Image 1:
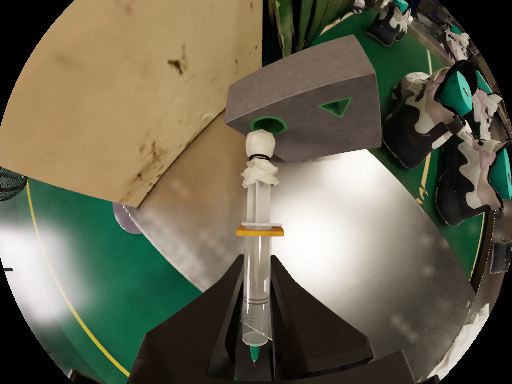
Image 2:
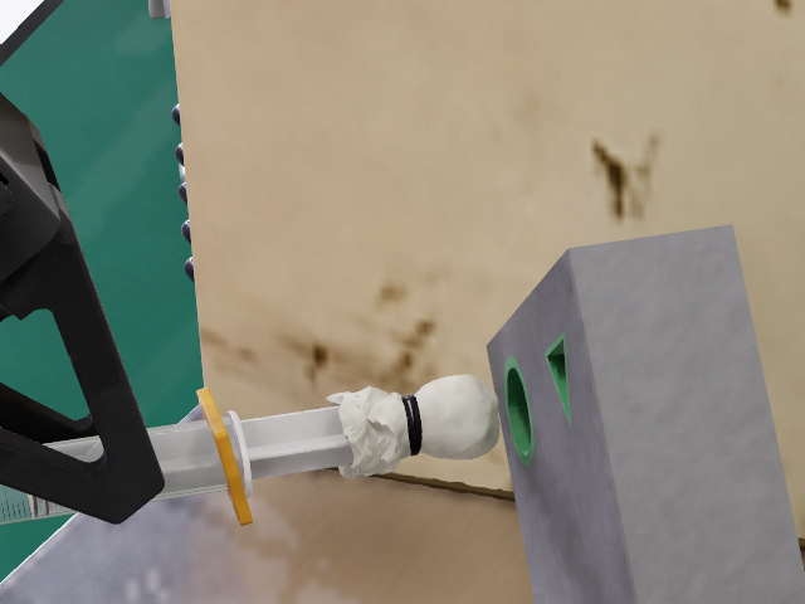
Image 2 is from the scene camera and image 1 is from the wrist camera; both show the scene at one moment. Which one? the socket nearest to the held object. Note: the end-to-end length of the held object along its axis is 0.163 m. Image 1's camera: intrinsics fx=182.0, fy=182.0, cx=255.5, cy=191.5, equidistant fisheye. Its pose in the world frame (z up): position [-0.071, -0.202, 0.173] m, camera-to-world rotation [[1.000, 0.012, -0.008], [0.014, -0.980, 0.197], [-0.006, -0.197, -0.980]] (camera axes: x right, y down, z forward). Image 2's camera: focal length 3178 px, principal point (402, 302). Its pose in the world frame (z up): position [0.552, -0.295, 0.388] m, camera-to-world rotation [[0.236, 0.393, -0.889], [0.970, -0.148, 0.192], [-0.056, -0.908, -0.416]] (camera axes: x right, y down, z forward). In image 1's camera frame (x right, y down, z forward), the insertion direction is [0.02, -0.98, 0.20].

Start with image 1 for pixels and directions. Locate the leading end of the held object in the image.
(260, 132)
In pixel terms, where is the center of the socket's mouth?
(268, 126)
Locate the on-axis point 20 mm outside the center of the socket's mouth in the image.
(268, 153)
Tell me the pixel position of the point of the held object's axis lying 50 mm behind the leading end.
(259, 208)
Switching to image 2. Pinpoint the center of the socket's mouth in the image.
(518, 412)
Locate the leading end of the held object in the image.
(497, 413)
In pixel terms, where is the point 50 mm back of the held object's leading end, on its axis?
(279, 446)
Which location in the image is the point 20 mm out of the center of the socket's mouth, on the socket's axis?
(432, 425)
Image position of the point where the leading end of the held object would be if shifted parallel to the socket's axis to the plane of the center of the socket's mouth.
(513, 411)
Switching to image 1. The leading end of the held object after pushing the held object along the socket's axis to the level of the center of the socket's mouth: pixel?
(260, 128)
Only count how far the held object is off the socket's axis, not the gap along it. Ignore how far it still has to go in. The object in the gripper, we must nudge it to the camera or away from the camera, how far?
To the camera, 2.0 mm.
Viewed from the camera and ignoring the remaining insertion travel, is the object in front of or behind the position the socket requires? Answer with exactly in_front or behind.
behind
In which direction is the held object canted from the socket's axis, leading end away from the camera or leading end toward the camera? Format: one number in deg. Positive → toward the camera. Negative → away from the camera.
-0.2
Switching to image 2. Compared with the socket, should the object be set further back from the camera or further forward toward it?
Further forward
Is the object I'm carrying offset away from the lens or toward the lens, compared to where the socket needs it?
It's offset away from the lens.
